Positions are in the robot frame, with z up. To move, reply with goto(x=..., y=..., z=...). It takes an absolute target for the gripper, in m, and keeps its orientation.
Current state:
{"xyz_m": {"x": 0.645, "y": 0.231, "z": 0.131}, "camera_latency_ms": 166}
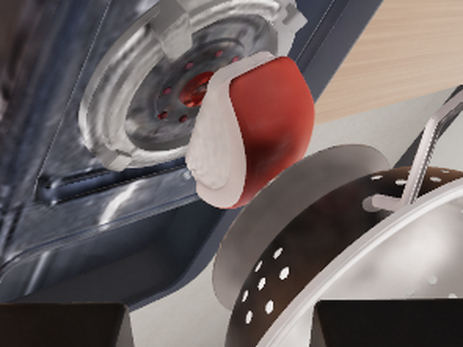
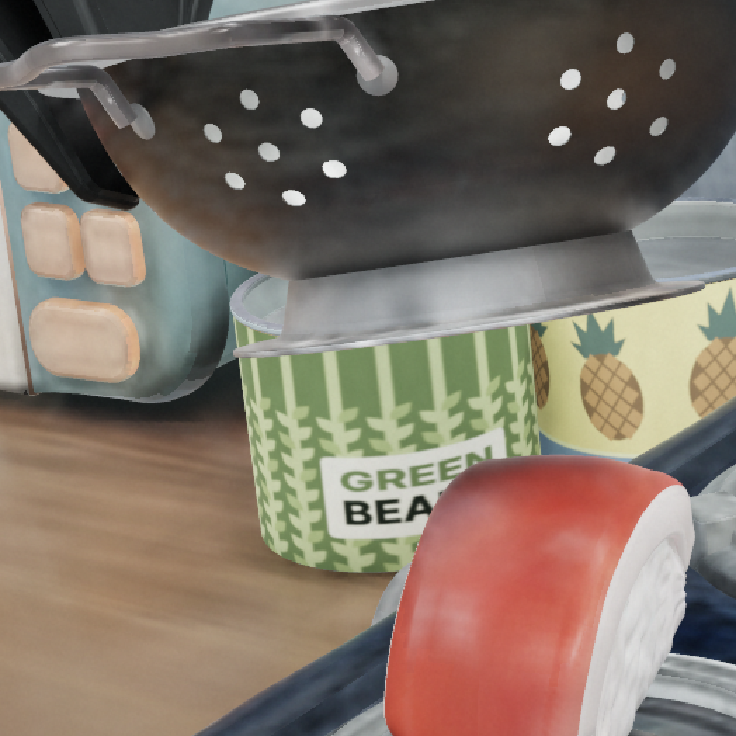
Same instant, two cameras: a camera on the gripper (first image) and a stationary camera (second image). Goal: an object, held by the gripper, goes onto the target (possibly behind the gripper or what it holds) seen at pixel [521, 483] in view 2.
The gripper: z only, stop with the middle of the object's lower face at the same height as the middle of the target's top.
goto(x=0.645, y=0.231, z=0.111)

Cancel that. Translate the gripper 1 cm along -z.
goto(x=0.645, y=0.231, z=0.121)
